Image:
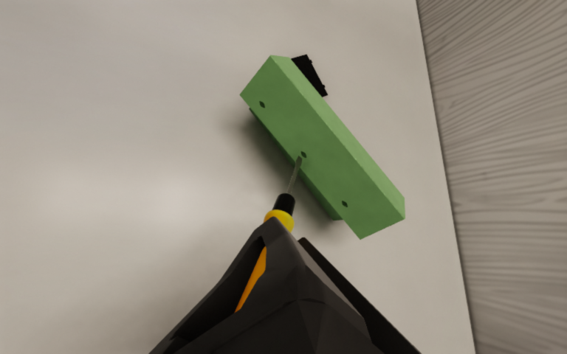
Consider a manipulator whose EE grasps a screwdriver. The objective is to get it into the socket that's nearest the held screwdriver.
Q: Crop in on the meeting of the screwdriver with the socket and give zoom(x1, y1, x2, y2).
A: zoom(240, 100, 340, 200)
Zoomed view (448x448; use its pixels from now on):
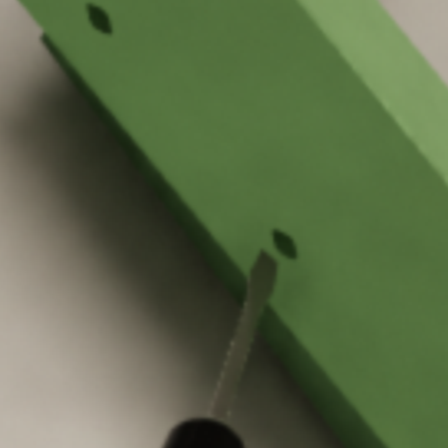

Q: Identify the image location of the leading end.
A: [270, 256]

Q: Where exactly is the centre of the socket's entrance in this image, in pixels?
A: [284, 244]

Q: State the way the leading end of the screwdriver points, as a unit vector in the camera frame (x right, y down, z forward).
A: [0.23, -0.61, 0.76]

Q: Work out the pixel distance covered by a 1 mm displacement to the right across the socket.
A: 5.3

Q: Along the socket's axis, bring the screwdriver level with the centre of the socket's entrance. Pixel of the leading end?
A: [282, 245]

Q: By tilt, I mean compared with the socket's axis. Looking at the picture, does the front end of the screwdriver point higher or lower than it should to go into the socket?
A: higher

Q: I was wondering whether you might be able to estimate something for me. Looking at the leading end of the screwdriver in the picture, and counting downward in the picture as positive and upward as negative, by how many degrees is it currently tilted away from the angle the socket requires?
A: -15°
